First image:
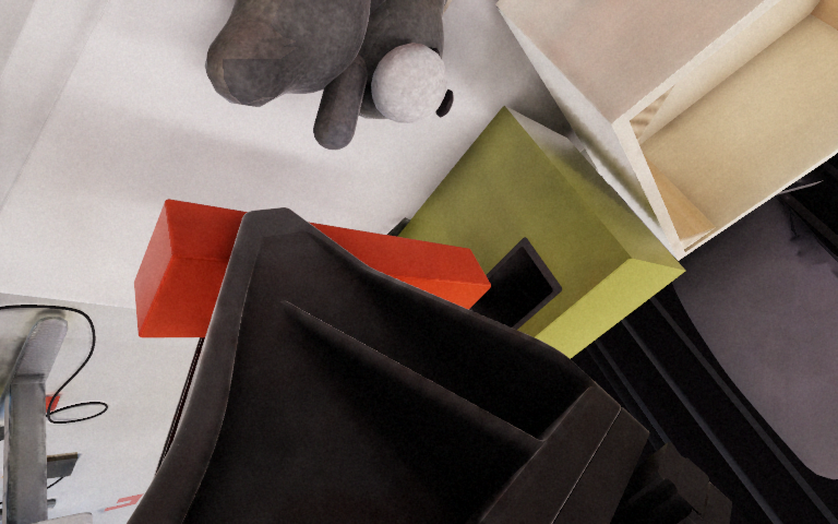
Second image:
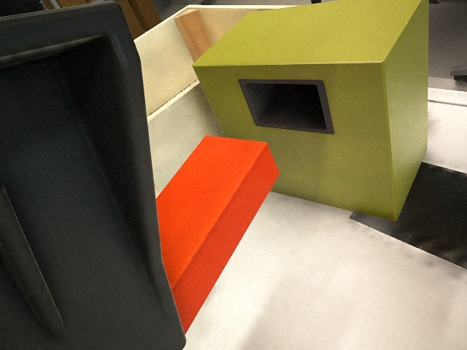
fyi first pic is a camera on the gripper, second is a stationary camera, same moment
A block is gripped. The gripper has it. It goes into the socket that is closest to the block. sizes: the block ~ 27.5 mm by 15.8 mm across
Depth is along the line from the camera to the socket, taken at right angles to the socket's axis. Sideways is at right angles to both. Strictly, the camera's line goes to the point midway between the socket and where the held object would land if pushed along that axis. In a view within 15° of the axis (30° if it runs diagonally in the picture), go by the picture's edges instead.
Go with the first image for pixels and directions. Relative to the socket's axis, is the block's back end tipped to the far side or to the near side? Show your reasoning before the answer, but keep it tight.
Leading end at (455, 293)
50 mm back along its center line: (321, 283)
If it were straight, that would be at (327, 284)
The difference has a component of 6.3 px to the far side
At about 2.18 px/mm, that's 6.3 / 2.18 = 2.9 mm
Its back end leans asin(2.9 / 50) = 3° that way, so its leading end points to the near side
=> far side
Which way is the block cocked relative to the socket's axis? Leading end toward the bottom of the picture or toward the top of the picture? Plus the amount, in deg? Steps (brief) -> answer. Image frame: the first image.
Leading end at (455, 293)
50 mm back along its center line: (321, 283)
If it were straight, that would be at (327, 284)
The difference has a component of 1.0 px toward the top of the picture
At about 3.86 px/mm, that's 1.0 / 3.86 = 0.3 mm
Its back end leans asin(0.3 / 50) = 0° that way
=> 0°
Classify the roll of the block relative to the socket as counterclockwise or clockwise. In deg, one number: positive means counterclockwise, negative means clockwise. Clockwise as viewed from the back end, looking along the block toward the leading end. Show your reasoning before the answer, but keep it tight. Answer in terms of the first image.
Across its leading end, its midline runs from (446, 274) to (466, 313)
Matched to the socket, that would run from (446, 274) to (466, 312)
So it's rolled about 0°
=> 0
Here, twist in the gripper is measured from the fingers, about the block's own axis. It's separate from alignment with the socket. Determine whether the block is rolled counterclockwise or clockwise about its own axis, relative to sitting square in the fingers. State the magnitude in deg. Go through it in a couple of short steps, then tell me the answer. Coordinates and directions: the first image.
Across its leading end, its midline runs from (446, 274) to (466, 313)
Square in the fingers, that would run from (444, 276) to (467, 311)
So it's rolled about 7° clockwise
=> clockwise, 7°
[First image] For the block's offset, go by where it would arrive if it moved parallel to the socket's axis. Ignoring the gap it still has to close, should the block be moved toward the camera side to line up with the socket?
No
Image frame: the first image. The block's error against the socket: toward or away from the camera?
Toward
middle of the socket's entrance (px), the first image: (507, 295)
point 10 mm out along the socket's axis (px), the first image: (490, 294)
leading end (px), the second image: (242, 153)
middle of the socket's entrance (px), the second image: (284, 106)
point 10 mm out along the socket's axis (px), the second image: (272, 121)
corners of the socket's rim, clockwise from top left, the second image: (244, 83), (316, 84), (326, 130), (259, 123)
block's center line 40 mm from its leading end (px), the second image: (180, 243)
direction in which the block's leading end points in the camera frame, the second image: [0.49, -0.73, 0.47]
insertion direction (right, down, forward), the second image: [0.54, -0.70, 0.48]
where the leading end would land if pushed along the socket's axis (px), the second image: (282, 103)
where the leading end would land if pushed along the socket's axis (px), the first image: (510, 297)
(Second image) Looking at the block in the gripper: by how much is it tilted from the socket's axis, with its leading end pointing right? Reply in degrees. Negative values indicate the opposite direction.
-3
